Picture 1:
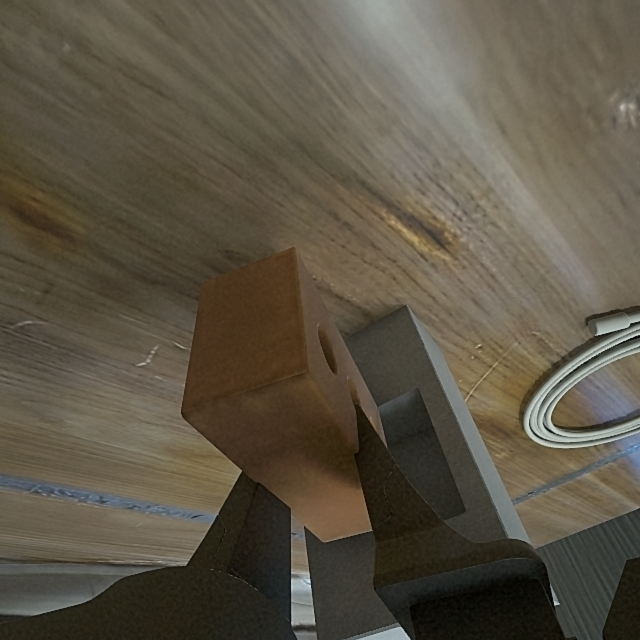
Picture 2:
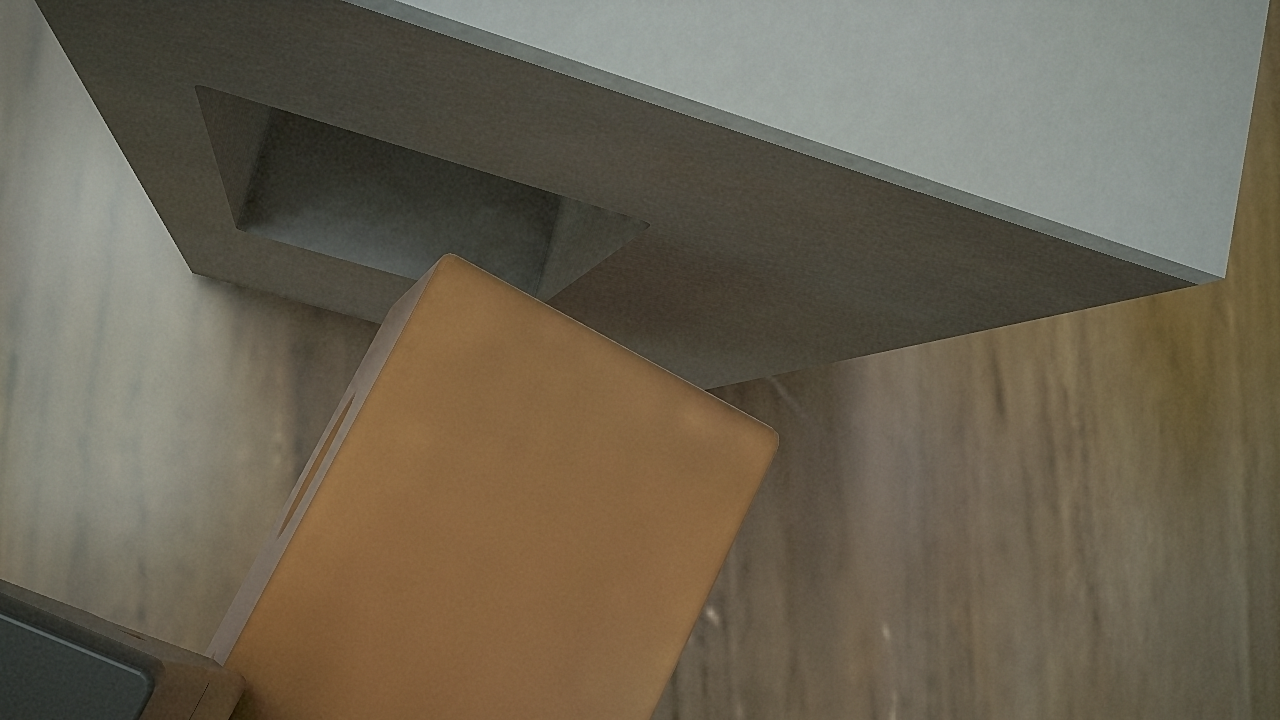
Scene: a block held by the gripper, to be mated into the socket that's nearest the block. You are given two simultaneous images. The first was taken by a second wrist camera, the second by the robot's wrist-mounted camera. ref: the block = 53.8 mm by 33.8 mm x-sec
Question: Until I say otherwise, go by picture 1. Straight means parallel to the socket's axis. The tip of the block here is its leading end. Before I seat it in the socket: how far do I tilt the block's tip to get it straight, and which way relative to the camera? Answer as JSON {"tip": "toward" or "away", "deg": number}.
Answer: {"tip": "toward", "deg": 6}

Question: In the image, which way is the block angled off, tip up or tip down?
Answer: Tip down

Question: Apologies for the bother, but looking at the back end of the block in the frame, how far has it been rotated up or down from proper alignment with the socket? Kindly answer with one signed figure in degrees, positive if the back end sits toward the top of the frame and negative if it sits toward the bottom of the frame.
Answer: +11°

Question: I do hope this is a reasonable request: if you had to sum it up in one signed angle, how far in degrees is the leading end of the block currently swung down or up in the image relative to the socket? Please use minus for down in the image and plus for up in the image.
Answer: -11°

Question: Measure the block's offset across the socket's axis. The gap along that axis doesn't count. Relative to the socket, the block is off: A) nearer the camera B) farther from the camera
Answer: B

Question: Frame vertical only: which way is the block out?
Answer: Toward the bottom

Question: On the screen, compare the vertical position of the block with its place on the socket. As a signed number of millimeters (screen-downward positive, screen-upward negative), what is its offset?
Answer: +14.8 mm

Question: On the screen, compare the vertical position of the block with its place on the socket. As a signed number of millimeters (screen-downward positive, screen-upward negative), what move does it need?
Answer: -14.8 mm

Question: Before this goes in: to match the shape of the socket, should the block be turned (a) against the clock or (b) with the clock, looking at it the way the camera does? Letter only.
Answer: a

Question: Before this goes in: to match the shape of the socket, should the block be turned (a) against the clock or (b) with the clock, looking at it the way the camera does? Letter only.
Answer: a

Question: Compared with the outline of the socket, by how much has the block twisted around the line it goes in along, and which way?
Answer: Clockwise, 2°.
